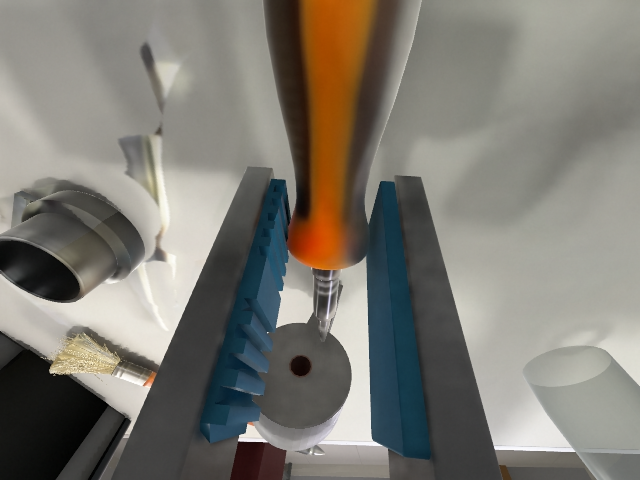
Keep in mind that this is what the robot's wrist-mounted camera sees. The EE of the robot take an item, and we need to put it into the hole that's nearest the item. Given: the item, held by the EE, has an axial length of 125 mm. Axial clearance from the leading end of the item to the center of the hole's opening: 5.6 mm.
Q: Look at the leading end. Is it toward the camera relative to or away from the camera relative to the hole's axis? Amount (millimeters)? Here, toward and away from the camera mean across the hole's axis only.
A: Away, 8.6 mm

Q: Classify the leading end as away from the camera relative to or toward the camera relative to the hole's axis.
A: Away

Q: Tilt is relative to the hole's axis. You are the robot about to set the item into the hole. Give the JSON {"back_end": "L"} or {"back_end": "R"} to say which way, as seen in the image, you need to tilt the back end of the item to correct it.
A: {"back_end": "R"}

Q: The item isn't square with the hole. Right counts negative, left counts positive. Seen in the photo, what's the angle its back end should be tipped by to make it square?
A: -6°

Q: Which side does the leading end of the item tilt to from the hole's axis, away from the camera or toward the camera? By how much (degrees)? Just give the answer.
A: Away, 1°

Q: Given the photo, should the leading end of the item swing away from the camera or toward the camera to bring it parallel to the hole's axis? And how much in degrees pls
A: Toward, 1°
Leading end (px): [322, 340]
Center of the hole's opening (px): [300, 365]
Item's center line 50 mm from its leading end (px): [328, 229]
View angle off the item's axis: 33°
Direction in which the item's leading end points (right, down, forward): [-0.02, 0.82, 0.56]
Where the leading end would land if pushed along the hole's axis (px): [320, 348]
